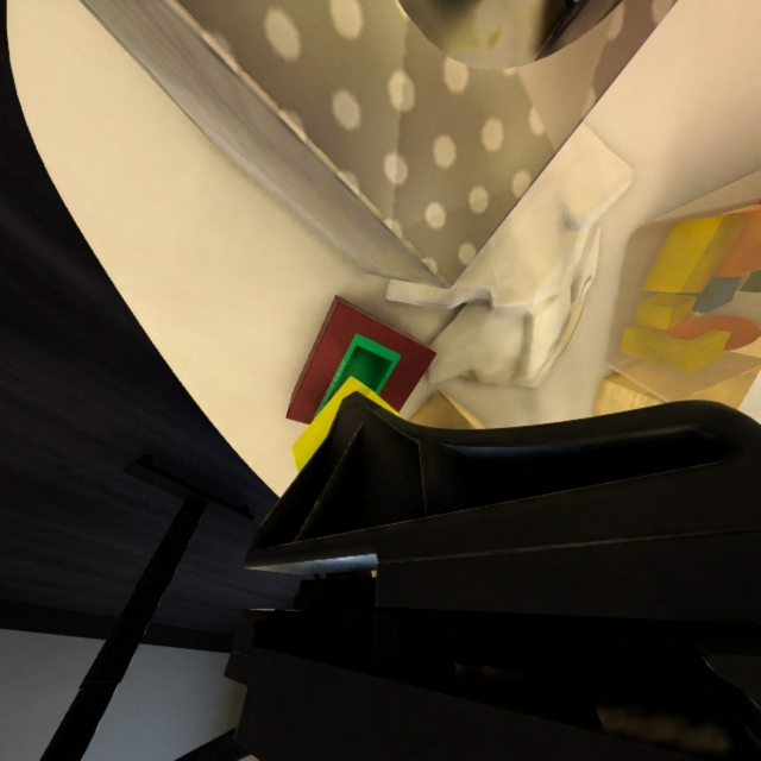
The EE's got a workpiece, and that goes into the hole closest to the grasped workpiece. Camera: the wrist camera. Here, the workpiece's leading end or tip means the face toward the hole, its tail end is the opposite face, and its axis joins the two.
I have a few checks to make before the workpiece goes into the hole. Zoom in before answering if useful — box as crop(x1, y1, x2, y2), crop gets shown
crop(260, 280, 440, 460)
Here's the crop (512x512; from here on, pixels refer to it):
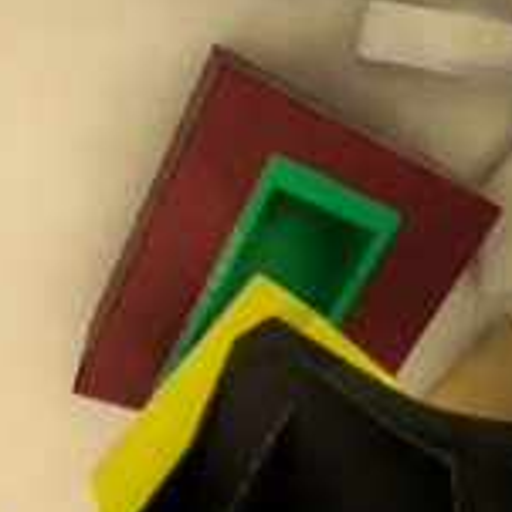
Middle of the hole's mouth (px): (274, 305)
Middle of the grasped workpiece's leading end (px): (219, 401)
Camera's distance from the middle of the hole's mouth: 17.1 cm
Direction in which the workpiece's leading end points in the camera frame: [-0.48, -0.28, 0.83]
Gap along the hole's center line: 25 mm
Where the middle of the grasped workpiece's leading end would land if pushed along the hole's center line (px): (215, 345)
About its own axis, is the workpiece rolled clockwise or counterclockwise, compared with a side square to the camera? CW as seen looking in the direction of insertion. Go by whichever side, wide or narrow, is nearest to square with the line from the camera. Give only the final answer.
Counterclockwise
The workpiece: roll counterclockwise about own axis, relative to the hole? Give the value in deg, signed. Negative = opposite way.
-19
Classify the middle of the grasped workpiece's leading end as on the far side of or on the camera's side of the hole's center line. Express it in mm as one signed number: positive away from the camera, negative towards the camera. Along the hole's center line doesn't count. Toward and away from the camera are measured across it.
9
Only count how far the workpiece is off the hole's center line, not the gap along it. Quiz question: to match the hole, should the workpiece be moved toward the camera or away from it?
Toward it
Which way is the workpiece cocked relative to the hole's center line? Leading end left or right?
Left
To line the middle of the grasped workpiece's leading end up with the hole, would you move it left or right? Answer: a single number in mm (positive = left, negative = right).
-17
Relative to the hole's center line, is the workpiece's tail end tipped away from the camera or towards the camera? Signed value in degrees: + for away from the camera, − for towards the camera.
-7
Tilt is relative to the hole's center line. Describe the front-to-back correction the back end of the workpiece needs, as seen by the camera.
Leaning away from the camera
